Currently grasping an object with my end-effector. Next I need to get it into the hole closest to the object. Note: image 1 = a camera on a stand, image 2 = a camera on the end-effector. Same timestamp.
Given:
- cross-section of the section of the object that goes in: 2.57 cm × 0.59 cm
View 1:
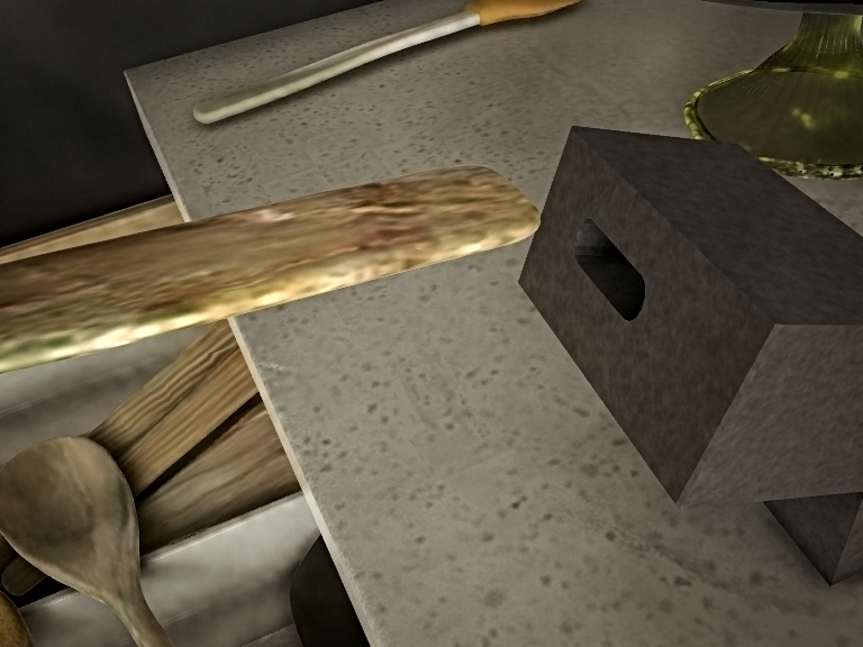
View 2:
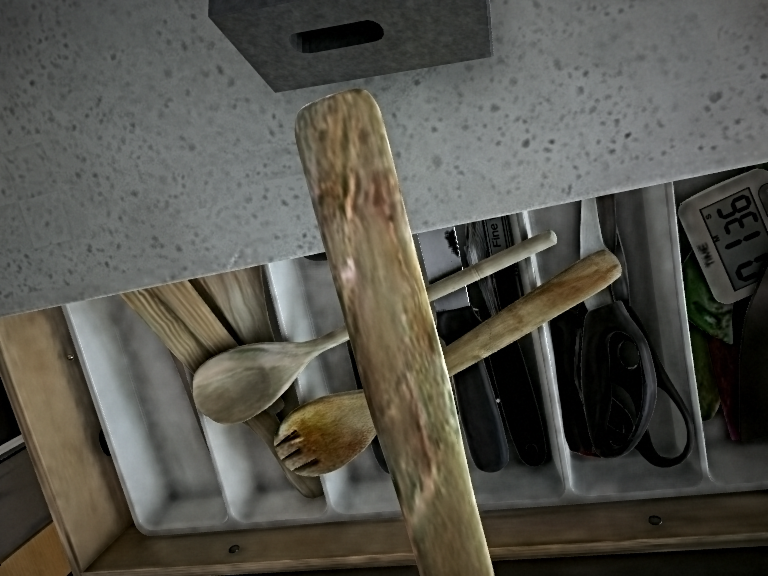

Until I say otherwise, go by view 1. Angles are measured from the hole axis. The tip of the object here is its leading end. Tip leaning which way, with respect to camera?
Away from the camera.
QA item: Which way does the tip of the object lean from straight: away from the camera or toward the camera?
The tip leans 4.4° away from the camera.
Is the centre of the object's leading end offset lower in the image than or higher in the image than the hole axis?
Higher
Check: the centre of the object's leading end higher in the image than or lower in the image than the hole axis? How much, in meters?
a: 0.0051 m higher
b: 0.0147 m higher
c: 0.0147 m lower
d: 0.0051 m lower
b
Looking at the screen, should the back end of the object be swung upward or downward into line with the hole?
upward
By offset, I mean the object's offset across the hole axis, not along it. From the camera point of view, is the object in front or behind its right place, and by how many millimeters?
In front, 12.4 mm
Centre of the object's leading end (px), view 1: (518,194)
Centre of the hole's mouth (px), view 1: (607,268)
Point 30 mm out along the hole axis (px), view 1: (490,264)
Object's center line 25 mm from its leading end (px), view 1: (408,222)
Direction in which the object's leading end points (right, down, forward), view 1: [0.87, -0.27, 0.42]
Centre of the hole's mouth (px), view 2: (336,37)
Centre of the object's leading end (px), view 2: (329,95)
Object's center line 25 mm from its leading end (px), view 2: (352,181)
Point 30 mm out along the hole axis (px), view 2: (337,124)
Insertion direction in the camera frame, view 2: [-0.03, -0.99, 0.16]
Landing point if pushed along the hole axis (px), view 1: (646,203)
